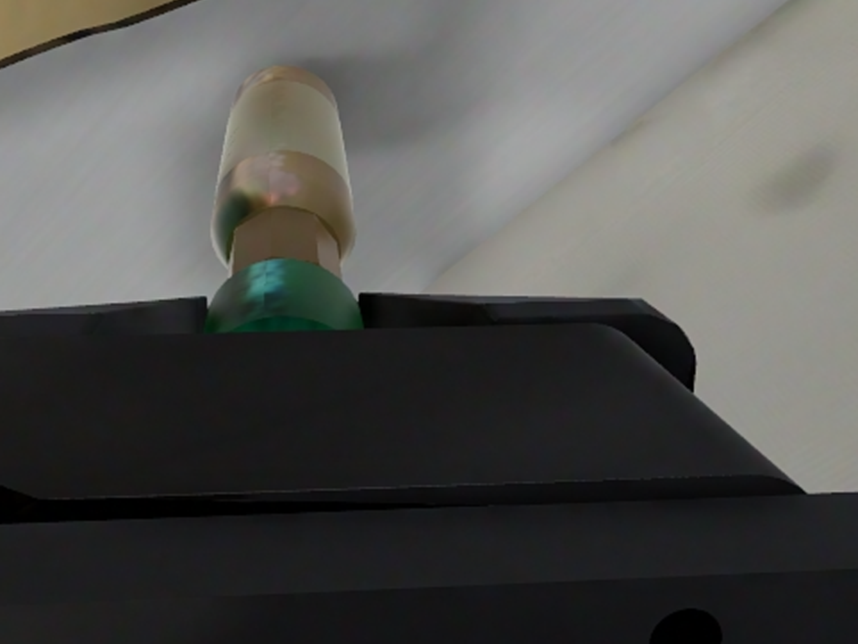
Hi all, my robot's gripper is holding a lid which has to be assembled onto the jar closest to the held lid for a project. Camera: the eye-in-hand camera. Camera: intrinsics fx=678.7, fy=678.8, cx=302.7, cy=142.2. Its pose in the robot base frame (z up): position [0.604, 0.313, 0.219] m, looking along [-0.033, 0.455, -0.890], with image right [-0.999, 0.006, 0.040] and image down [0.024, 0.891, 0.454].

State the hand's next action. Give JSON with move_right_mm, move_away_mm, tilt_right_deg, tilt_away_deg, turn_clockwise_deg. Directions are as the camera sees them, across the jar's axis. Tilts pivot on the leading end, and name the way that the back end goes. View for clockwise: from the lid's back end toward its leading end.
{"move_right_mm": 0.0, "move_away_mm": 3.6, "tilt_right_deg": 0, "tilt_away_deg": 10, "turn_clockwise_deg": 0}

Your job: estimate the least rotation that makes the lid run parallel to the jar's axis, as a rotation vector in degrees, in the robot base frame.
[-10, 0, 0]

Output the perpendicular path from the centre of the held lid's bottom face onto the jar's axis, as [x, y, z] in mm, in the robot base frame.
[0.0, 3.6, 0.0]

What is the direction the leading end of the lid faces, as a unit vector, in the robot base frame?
[0.01, 0.17, -0.99]

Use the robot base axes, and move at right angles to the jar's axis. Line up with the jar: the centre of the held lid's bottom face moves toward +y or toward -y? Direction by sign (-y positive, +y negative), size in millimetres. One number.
-4
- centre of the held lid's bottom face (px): x=284, y=328
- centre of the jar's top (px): x=283, y=304
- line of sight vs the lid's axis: 32°
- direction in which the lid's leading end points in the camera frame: [-0.04, -0.29, 0.95]
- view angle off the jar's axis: 40°
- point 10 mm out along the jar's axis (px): x=284, y=336
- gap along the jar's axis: 12 mm
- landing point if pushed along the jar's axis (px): x=283, y=291
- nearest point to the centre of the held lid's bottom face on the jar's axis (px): x=284, y=341
